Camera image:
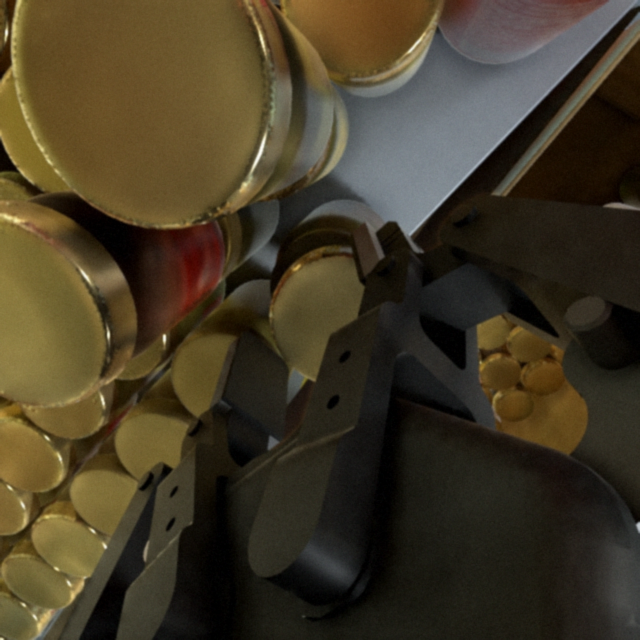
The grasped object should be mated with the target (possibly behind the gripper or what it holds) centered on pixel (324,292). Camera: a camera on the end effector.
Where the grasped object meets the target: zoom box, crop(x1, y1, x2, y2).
crop(230, 160, 490, 420)
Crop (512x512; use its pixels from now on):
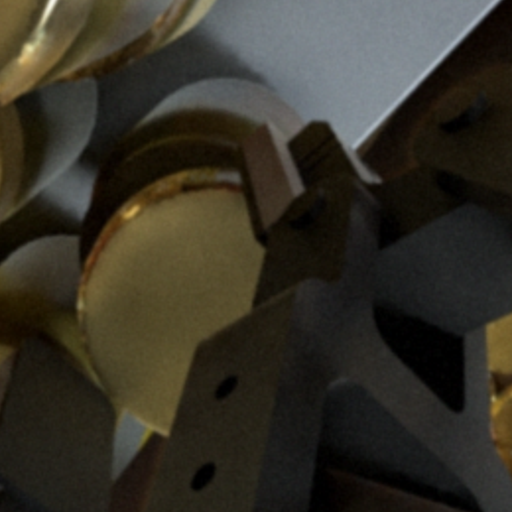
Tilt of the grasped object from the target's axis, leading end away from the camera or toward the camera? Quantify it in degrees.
Away, 3 degrees
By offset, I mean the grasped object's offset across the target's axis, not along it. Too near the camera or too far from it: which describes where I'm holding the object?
Too far from it.
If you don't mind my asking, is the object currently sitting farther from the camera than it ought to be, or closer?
farther
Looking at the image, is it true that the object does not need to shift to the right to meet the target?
Yes
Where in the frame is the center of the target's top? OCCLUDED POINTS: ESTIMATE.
[185, 260]
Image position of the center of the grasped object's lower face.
[220, 304]
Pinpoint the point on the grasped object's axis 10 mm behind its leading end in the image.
[214, 322]
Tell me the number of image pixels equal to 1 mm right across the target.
5.1
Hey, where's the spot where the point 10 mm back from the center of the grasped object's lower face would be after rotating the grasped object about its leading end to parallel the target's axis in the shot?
[213, 325]
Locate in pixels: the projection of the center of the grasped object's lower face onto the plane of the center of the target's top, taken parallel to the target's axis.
[225, 285]
